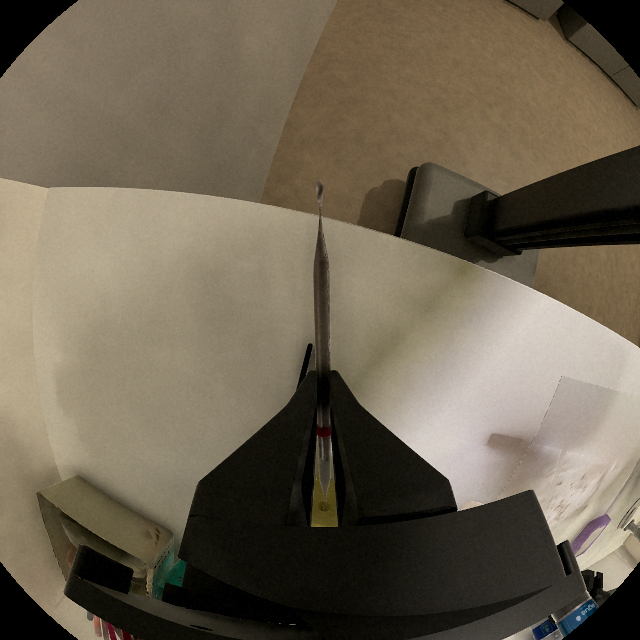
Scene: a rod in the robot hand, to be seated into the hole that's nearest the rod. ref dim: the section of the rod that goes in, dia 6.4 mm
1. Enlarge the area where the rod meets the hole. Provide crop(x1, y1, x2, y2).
crop(290, 460, 390, 560)
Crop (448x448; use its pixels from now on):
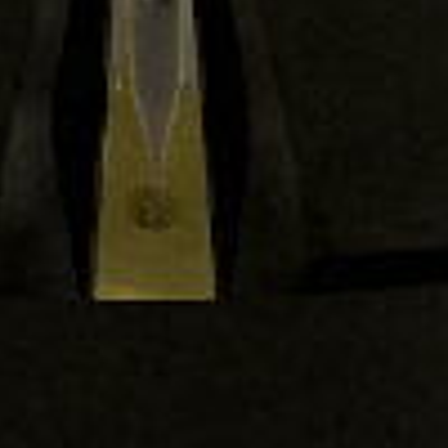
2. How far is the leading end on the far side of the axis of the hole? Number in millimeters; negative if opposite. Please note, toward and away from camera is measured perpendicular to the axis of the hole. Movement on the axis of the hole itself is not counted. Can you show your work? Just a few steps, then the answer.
Leading end at (158, 225), hole at (152, 208)
Gap along the axis ≈ 3.0 mm
Pushed straight in, it lands at (153, 238)
Its miss has a component of 28.0 px nearer to the camera
Scale that way ≈ 4.79 px/mm
Offset = 28.0 / 4.79 = 5.8 mm
Final answer: -5.8
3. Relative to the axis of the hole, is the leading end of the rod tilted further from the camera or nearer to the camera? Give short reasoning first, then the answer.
Leading end at (158, 225)
30 mm back along its center line: (156, 99)
If it were straight, that would be at (217, 82)
The difference has a component of 28.8 px nearer to the camera
At about 4.95 px/mm, that's 28.8 / 4.95 = 5.8 mm
Its rear end leans asin(5.8 / 30) = 11° that way, so its leading end points further from the camera
Final answer: further
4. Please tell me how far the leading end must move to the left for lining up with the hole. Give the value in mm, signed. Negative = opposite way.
1.7
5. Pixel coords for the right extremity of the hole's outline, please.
(182, 218)
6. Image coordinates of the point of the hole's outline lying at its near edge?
(144, 228)
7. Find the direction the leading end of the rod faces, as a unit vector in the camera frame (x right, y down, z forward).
[0.02, 0.96, 0.29]
